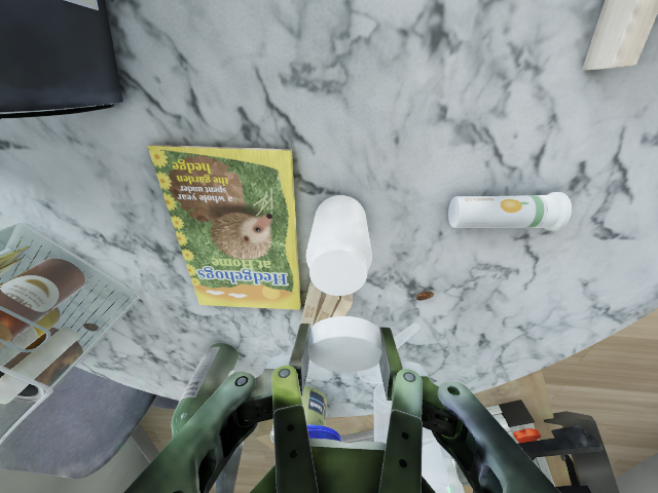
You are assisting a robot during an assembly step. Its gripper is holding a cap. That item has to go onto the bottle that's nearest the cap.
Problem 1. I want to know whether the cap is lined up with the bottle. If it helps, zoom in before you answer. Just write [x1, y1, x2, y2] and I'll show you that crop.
[250, 200, 440, 390]
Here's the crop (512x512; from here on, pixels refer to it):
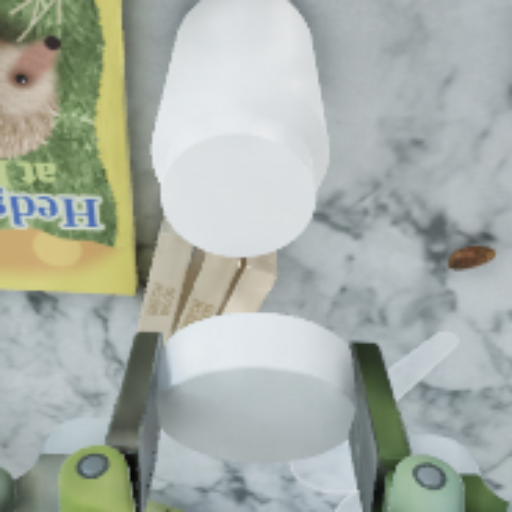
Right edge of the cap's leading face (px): [355, 371]
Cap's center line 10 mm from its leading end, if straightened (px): [256, 403]
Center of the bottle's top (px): [238, 199]
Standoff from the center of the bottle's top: 33.7 mm
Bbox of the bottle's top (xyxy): [160, 133, 316, 257]
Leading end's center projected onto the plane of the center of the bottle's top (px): [256, 269]

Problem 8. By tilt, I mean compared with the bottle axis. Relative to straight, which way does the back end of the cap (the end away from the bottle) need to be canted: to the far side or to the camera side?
Camera side
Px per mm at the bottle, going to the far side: 3.0
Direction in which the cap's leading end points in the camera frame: [0.05, -0.66, 0.75]
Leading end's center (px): [256, 367]

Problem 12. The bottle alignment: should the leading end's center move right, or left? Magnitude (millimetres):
Left, 5.4 mm

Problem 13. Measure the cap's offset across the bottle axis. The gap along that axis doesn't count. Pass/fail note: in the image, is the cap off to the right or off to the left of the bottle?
Off to the right
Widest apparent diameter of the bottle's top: 156 px
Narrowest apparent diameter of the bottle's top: 124 px

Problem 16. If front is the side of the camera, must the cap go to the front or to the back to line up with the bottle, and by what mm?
To the front, 25.0 mm.

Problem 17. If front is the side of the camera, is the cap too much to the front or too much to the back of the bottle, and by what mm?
Too much to the back, 25.0 mm.
